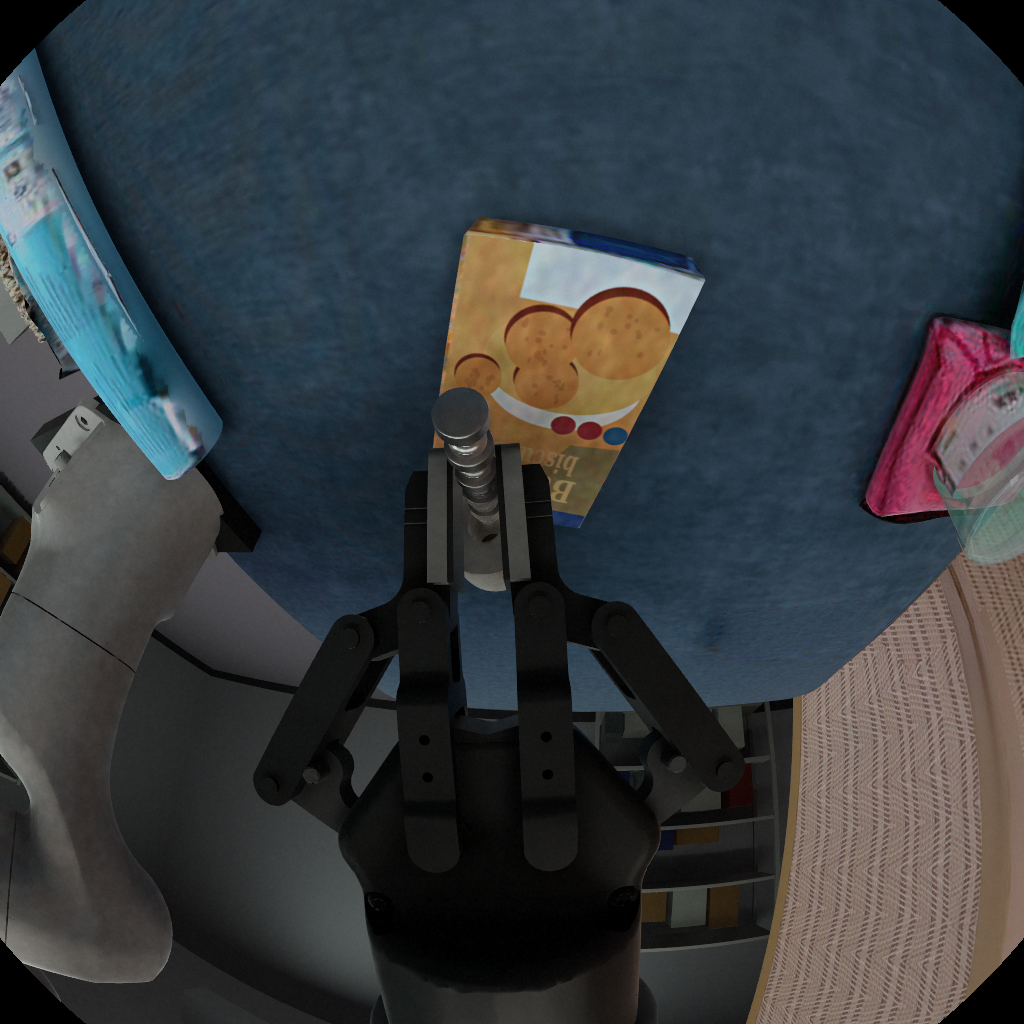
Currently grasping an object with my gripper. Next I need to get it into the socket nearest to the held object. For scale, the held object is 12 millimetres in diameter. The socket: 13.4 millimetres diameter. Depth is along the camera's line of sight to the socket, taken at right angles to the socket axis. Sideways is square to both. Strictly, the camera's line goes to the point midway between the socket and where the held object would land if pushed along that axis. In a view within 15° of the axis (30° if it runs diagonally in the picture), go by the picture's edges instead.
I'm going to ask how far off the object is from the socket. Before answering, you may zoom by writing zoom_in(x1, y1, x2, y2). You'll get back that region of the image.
zoom_in(420, 450, 540, 570)
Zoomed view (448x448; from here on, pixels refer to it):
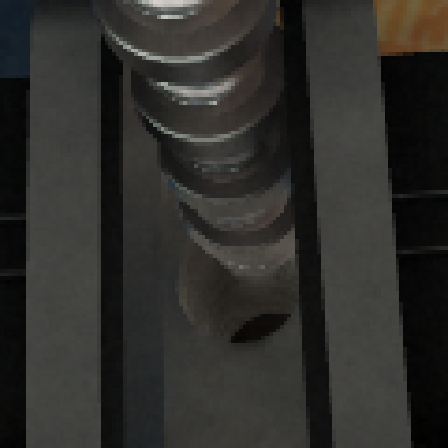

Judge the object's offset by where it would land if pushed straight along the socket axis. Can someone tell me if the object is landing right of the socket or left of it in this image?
It's landing right of it.

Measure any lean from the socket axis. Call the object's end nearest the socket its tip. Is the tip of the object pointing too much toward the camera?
No

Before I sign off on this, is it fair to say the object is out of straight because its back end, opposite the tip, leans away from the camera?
No

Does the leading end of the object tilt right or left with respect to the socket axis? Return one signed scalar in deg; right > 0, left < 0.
-1.1
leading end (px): [254, 233]
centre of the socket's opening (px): [239, 282]
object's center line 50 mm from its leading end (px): [204, 58]
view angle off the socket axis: 17.4 deg
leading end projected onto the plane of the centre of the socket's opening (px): [270, 273]
